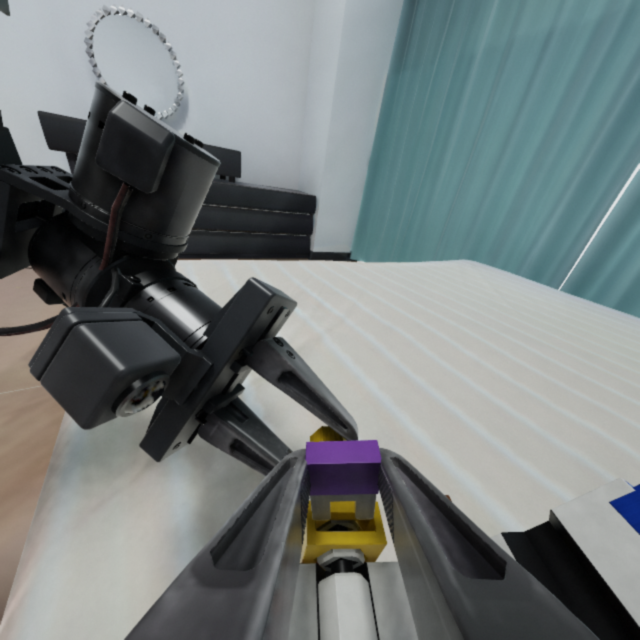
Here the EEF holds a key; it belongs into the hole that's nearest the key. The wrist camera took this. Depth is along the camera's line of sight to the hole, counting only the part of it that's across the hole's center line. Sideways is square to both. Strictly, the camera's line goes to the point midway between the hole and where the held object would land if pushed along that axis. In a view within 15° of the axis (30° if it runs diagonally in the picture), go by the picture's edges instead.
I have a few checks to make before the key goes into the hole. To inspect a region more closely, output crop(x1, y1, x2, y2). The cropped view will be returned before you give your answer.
crop(260, 420, 400, 560)
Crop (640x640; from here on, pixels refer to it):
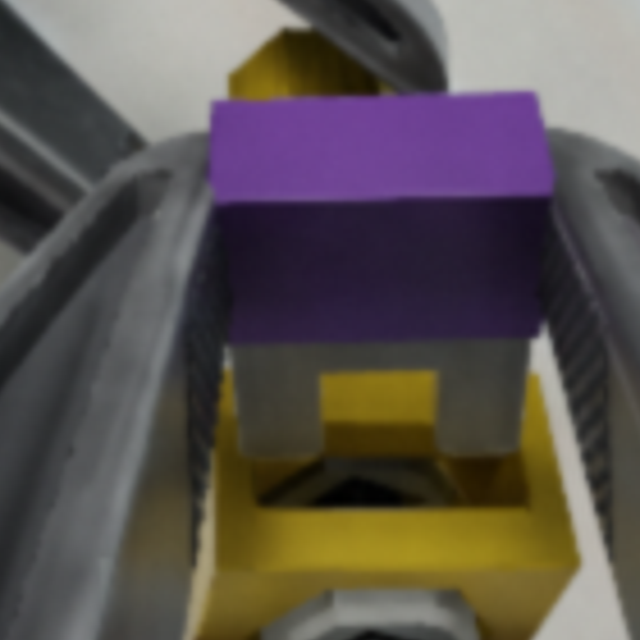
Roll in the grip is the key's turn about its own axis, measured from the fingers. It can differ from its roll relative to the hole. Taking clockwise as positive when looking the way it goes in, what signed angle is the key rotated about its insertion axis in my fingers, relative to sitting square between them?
-2°
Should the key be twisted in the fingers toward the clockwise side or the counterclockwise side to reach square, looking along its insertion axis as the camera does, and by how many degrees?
the clockwise side, 2 degrees
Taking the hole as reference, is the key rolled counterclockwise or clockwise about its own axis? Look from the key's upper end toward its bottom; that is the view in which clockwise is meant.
Clockwise
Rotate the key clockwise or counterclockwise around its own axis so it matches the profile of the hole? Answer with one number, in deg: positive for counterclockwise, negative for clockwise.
3
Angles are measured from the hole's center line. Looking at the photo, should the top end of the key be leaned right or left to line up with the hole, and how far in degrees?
Right, 10°
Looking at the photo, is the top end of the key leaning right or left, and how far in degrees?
Left, 10°
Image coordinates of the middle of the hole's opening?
(391, 466)
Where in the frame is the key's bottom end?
(378, 445)
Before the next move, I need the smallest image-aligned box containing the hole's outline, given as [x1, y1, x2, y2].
[253, 423, 532, 510]
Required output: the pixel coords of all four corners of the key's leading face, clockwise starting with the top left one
(251, 430), (503, 425), (508, 460), (251, 466)
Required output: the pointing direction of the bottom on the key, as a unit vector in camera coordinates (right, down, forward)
[0.04, 0.88, 0.47]
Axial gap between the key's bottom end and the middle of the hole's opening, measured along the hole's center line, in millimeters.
3 mm
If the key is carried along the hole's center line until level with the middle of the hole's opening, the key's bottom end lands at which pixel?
(371, 462)
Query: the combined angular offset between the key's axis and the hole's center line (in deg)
12
